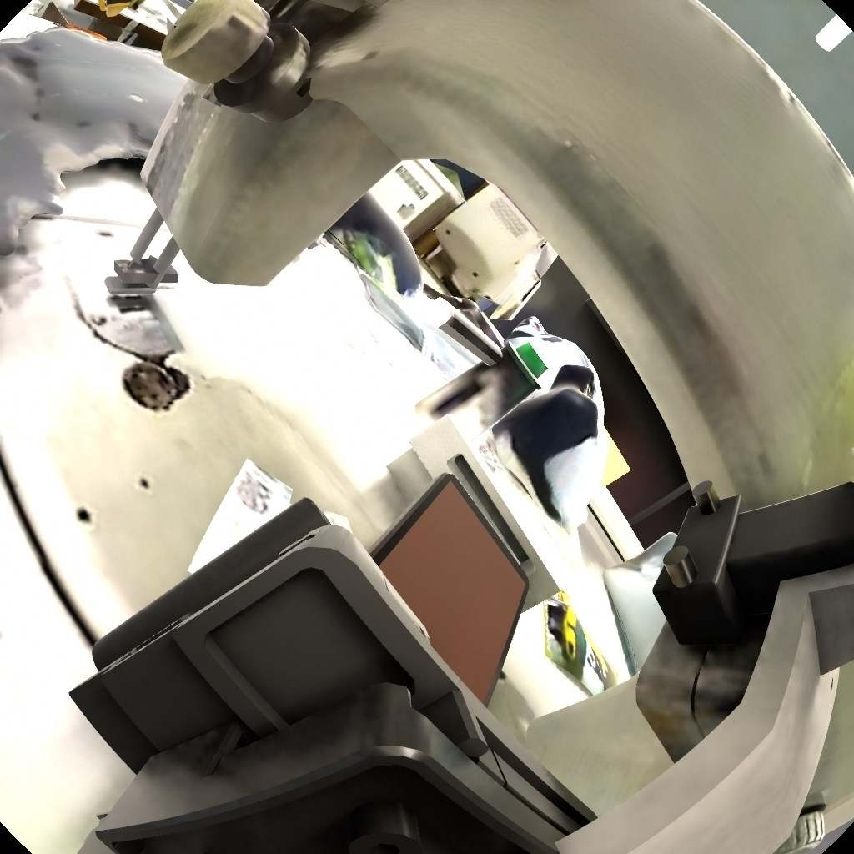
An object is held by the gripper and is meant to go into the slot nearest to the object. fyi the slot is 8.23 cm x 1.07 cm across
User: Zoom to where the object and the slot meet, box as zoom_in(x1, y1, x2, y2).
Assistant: zoom_in(310, 380, 630, 700)
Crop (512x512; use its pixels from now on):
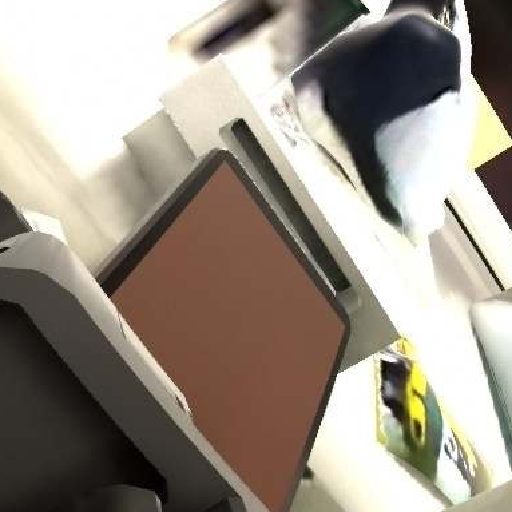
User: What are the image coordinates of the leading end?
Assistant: [283, 240]
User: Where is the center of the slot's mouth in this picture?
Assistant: [291, 219]
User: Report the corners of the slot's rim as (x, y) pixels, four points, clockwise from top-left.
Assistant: [215, 130], [240, 114], [363, 305], [338, 319]
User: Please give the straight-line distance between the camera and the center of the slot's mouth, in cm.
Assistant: 22.9 cm
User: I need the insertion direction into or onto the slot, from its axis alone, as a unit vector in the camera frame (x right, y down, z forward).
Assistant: [0.21, 0.03, 0.98]
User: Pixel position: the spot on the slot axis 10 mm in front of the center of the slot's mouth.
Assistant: [289, 225]
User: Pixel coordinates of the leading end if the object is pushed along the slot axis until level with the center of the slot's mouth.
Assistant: [286, 231]
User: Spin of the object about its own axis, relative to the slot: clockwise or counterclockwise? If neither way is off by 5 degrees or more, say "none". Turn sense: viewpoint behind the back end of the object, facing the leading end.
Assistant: none
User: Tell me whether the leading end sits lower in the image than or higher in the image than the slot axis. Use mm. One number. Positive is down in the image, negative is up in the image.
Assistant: 4.4
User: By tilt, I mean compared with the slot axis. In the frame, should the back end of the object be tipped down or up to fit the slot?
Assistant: up
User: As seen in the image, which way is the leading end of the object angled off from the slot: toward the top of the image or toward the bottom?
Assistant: top
